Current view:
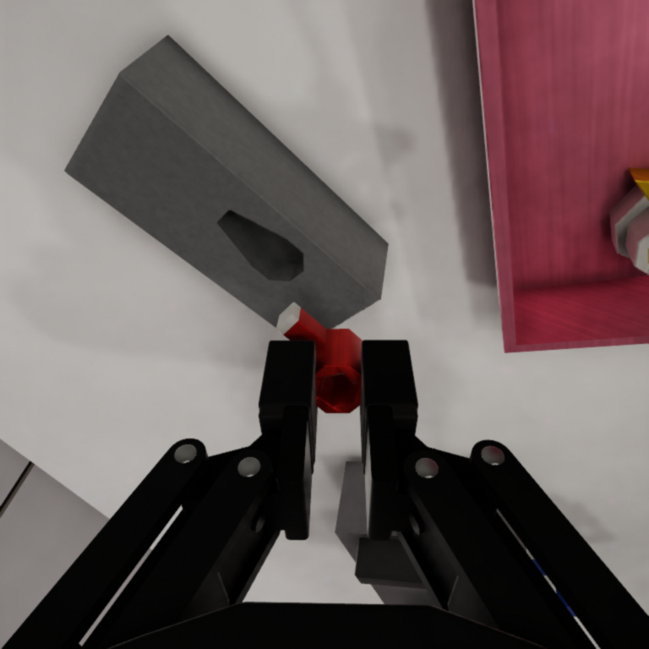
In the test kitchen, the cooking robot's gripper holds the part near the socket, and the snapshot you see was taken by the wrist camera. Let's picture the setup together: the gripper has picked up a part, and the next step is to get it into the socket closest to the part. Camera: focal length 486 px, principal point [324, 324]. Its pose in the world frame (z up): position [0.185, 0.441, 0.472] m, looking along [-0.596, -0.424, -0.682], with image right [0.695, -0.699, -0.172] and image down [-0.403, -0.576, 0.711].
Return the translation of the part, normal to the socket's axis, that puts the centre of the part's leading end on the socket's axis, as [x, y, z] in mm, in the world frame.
[-7.1, 18.8, 0.0]
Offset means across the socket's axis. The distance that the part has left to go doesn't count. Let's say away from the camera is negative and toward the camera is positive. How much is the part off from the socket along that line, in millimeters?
-2.8 mm
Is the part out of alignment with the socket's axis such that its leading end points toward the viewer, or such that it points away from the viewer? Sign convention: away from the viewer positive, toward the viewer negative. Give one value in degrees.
+18
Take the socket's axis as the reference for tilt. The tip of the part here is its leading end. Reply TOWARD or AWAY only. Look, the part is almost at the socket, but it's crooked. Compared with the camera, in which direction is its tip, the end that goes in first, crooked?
AWAY
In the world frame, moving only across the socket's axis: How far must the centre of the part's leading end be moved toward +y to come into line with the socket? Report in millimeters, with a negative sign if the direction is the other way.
+18.8
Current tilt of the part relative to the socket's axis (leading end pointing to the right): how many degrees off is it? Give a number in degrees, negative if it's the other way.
-3
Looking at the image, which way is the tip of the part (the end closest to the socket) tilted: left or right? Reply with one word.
left
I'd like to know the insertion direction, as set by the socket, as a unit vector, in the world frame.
[0.00, 0.00, -1.00]
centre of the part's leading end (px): [322, 338]
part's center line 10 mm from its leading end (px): [320, 363]
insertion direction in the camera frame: [0.17, -0.71, 0.68]
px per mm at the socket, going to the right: 4.2
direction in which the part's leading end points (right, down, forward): [0.03, -0.49, 0.87]
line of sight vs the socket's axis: 41 degrees
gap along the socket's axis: 19.2 mm
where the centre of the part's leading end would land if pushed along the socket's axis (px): [336, 282]
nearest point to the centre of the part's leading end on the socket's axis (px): [237, 301]
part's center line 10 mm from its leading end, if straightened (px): [314, 373]
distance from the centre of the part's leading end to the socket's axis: 20.1 mm
